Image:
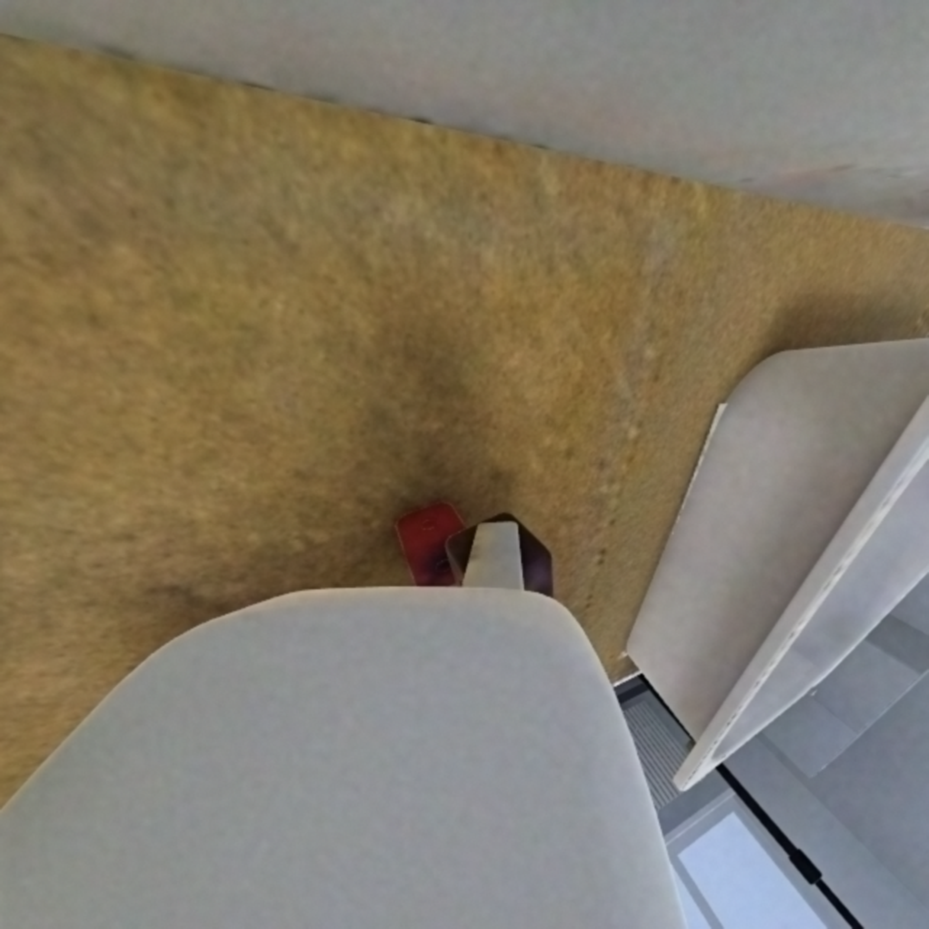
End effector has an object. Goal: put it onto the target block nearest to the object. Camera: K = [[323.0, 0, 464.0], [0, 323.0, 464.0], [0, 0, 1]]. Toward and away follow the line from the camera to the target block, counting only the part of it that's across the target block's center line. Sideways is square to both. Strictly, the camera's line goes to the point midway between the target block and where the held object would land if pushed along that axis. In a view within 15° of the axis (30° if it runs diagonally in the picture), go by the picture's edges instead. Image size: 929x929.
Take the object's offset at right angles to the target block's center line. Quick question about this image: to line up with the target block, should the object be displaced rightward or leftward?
It should be displaced leftward.

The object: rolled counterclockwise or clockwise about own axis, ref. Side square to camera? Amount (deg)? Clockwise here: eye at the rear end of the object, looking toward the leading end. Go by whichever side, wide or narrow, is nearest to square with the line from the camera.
Clockwise, 19°

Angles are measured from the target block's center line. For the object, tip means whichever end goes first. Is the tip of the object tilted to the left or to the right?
The tip is tilted to the left.

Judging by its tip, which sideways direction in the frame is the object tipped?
Left

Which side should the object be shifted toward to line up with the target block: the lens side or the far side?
the far side

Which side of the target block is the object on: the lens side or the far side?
the lens side
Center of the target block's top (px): (444, 566)
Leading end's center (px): (480, 548)
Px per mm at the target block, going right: 2.0
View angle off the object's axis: 48°
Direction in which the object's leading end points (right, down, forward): [-0.42, -0.40, 0.82]
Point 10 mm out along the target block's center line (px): (451, 581)
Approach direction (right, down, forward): [-0.37, -0.42, 0.83]
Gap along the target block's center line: 3 mm
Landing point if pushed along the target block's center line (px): (478, 543)
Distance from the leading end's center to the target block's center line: 20 mm
